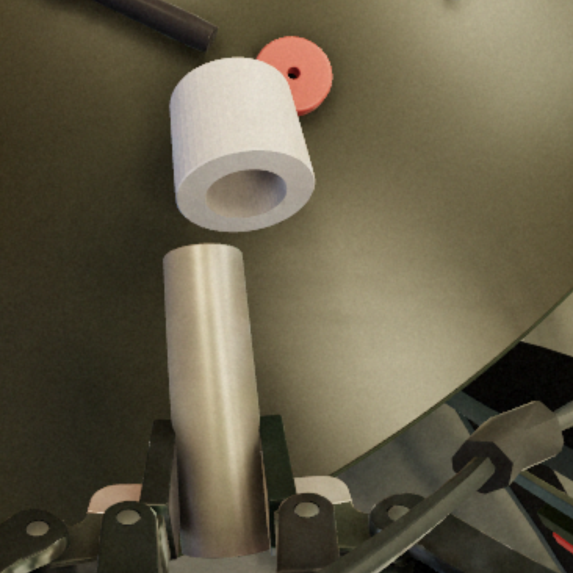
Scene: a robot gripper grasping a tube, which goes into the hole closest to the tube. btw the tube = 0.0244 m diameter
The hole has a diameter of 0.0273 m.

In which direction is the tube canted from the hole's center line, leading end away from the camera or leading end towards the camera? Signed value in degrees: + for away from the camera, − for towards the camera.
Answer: -9
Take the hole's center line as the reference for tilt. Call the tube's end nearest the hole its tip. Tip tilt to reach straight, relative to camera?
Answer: 9° away from the camera.
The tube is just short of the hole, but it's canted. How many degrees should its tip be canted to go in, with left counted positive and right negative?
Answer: +2°
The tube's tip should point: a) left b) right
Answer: a
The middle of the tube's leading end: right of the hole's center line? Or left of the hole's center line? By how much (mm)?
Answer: 16 mm left
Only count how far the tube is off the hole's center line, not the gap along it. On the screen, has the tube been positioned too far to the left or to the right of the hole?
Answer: It has been positioned too far to the left.
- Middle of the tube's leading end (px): [202, 257]
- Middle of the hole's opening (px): [246, 195]
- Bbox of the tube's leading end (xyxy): [163, 243, 242, 270]
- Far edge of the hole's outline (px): [247, 217]
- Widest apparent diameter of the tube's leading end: 79 px
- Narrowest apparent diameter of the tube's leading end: 27 px
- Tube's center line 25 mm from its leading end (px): [208, 335]
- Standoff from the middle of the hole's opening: 21 mm
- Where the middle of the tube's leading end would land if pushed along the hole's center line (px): [197, 203]
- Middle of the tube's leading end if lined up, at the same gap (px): [255, 249]
